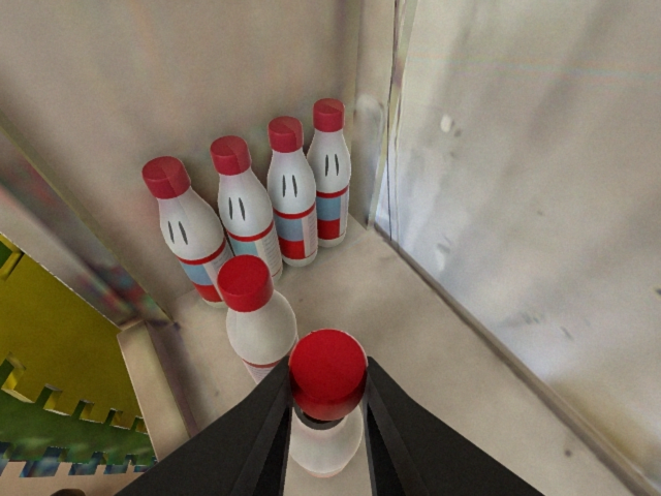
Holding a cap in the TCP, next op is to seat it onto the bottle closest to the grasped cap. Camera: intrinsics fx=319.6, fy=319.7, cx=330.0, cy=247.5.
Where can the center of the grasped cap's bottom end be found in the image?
[327, 380]
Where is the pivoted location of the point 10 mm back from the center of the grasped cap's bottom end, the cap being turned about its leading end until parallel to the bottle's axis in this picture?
[328, 371]
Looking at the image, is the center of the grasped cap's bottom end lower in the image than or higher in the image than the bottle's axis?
Higher
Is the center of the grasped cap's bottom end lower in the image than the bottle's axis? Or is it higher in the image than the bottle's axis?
Higher
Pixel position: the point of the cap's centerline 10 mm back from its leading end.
[328, 367]
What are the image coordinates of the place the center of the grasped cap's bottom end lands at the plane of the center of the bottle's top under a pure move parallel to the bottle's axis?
[327, 390]
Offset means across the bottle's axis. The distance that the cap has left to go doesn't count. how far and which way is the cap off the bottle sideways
2 mm right
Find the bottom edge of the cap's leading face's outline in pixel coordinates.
[327, 421]
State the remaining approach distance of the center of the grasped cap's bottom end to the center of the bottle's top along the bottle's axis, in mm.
Can't tell exactly when looking along the axis: about 2 to 16 mm. A side view would help.
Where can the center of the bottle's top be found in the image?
[321, 397]
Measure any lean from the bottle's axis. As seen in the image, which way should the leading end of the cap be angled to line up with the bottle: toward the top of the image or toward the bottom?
top
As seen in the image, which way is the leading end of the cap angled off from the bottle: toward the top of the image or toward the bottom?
bottom
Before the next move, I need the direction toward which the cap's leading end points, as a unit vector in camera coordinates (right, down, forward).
[-0.01, 0.69, 0.73]
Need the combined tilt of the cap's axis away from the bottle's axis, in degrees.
6
